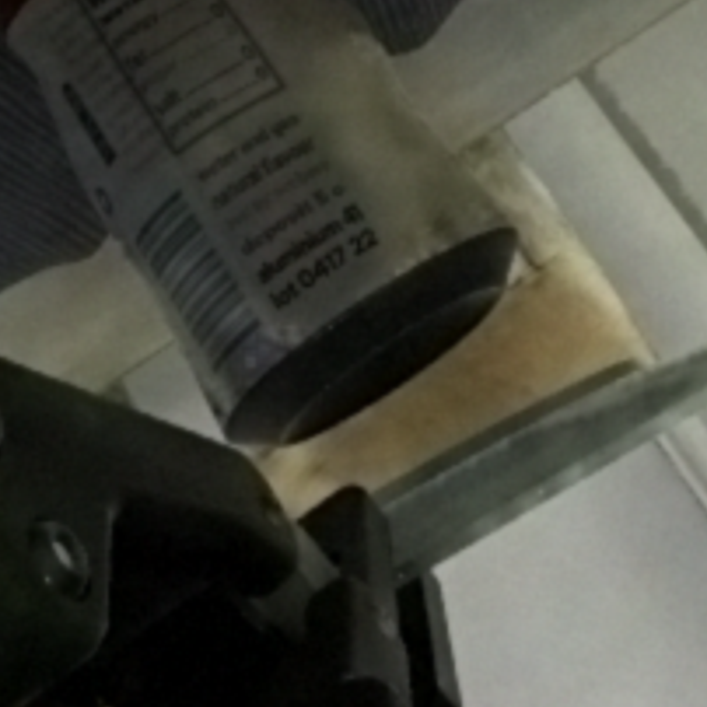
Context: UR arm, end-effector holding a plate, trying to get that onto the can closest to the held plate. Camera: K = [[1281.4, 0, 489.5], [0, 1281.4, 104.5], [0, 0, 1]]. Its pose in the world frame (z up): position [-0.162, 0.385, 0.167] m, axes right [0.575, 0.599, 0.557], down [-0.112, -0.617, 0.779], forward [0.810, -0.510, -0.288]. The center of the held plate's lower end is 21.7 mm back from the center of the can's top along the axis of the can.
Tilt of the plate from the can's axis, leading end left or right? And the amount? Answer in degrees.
6° right

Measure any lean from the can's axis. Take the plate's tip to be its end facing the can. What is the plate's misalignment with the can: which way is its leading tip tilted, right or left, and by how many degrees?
Right, 6 degrees

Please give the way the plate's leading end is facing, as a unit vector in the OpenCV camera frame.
[-0.48, -0.84, 0.27]

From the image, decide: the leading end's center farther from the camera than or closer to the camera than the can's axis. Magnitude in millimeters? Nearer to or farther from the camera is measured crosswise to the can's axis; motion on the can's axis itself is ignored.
Hard to tell from this view: probably between 10.0 mm closer and 6.0 mm farther. A closer look or another angle would help.

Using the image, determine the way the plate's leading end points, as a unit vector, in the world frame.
[0.04, 0.09, -0.99]

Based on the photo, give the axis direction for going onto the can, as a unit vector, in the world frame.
[0.00, 0.00, -1.00]

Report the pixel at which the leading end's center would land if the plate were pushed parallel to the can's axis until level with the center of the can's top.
(386, 362)

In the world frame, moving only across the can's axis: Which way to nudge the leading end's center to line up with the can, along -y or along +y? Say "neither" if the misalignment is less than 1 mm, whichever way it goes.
-y

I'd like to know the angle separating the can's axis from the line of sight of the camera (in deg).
80

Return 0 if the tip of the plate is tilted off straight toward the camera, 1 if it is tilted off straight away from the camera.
0

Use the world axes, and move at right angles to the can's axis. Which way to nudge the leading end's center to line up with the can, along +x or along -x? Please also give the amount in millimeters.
4.4 mm +x

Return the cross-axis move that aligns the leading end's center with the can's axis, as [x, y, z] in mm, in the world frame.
[4.4, -4.3, 0.0]

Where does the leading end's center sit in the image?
(450, 463)

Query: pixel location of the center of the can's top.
(389, 368)

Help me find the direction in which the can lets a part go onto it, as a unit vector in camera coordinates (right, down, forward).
[-0.56, -0.78, 0.29]
